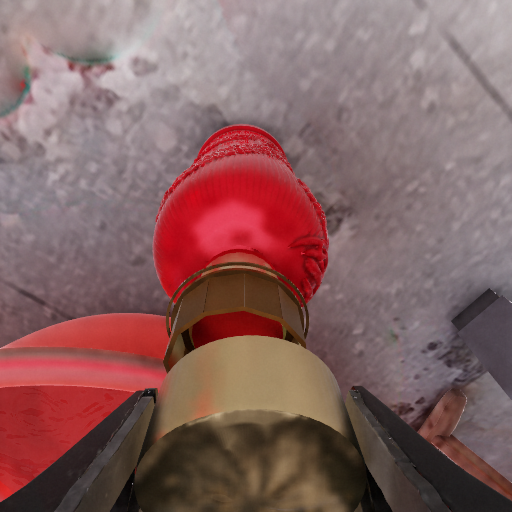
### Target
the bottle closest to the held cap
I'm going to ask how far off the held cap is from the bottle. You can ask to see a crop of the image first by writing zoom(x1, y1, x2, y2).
zoom(90, 212, 390, 512)
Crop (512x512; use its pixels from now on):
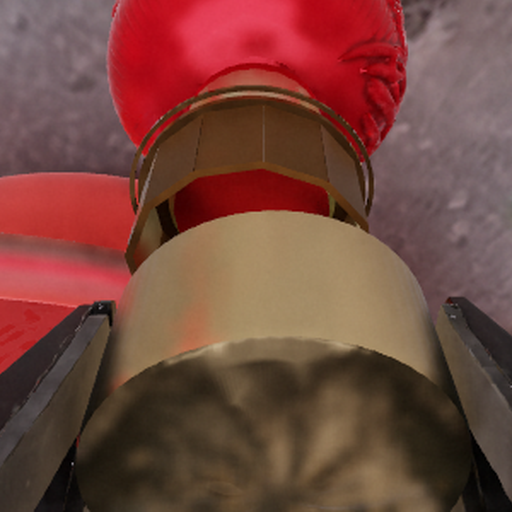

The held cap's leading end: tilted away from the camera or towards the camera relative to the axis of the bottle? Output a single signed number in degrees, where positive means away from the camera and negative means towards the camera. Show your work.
If it were straight, the held cap would be seen about 49° from end-on
It's seen about 48° from end-on
Its back end leans 49 - 48 = 1° towards the camera, so its leading end points away from the camera
Answer: +1

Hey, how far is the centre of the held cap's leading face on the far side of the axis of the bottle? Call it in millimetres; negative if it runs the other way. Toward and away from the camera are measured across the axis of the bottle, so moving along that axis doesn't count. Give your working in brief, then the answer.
Leading end at [272, 333], bottle at [251, 264]
Gap along the axis ≈ 12.2 mm
Pushed straight on, it lands at [271, 275]
Its miss has a component of 10.4 px away from the camera
Scale that way ≈ 4.46 px/mm
Offset = 10.4 / 4.46 = 2.3 mm
Answer: +2.3

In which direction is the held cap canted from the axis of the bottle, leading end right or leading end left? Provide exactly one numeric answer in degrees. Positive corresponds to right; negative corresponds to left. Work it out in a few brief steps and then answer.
Leading end at [272, 333]
20 mm back along its center line: [275, 462]
If it were straight, that would be at [274, 463]
The difference has a component of 0.9 px right
At about 8.01 px/mm, that's 0.9 / 8.01 = 0.1 mm
Its back end leans asin(0.1 / 20) = 0° that way
Answer: 0
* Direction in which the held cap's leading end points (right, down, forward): [-0.03, -0.44, 0.90]
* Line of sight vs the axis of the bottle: 43°
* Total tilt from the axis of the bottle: 1°
